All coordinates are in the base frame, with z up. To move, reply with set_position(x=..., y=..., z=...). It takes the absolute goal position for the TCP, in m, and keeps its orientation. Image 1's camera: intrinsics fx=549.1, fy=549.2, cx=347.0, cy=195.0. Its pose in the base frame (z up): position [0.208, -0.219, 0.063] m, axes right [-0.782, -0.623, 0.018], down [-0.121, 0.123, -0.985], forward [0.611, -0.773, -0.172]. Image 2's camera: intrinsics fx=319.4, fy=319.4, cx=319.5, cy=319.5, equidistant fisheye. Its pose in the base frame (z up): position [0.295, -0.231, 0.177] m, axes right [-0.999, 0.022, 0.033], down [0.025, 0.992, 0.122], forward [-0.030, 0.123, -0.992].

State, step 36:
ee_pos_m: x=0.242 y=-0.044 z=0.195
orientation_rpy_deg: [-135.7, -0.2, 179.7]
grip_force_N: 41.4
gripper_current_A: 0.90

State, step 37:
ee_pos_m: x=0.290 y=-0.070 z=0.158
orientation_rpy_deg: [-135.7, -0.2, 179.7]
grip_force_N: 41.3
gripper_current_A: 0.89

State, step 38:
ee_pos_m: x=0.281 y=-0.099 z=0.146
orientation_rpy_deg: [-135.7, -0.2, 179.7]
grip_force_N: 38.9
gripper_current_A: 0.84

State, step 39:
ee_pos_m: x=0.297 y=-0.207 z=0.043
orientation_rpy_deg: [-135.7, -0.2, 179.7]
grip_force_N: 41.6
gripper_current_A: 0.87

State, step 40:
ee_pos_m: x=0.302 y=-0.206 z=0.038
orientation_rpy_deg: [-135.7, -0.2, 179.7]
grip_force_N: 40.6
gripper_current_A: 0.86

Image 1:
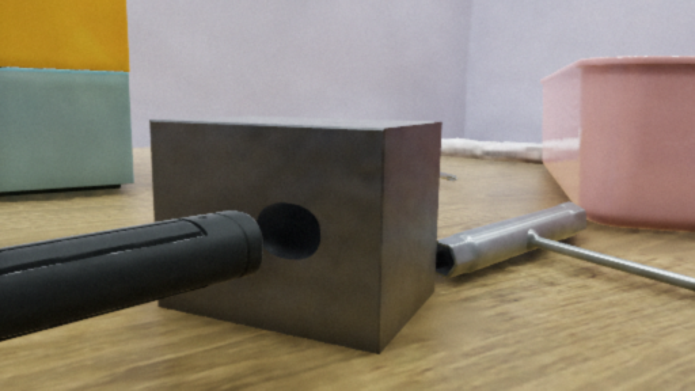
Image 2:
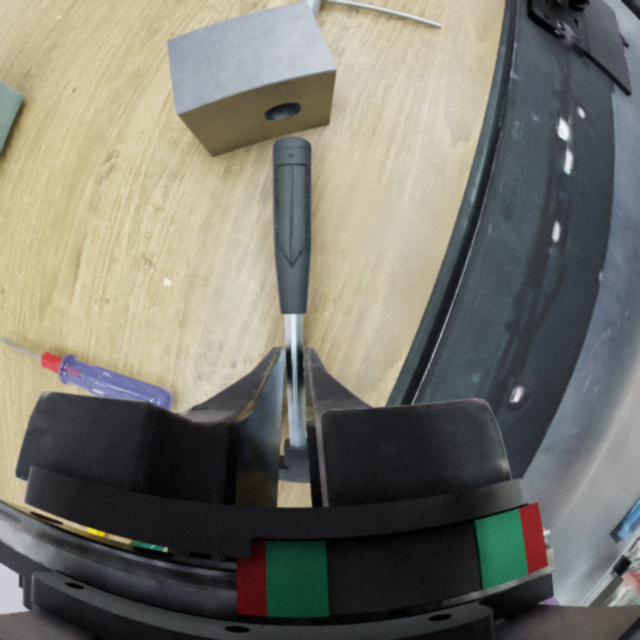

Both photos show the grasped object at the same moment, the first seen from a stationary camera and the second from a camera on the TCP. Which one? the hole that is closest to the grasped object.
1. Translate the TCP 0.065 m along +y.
set_position(x=0.302, y=-0.141, z=0.038)
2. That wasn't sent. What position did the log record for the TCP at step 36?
x=0.242 y=-0.044 z=0.195
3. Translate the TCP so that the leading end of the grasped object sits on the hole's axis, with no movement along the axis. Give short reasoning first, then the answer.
Now at x=0.302 y=-0.206 z=0.038
Move by x=0.000 y=0.000 z=-0.002
x: 0.302 + 0.000 = 0.302
y: -0.206 + 0.000 = -0.206
z: 0.038 - 0.002 = 0.036
So: set_position(x=0.302, y=-0.206, z=0.036)
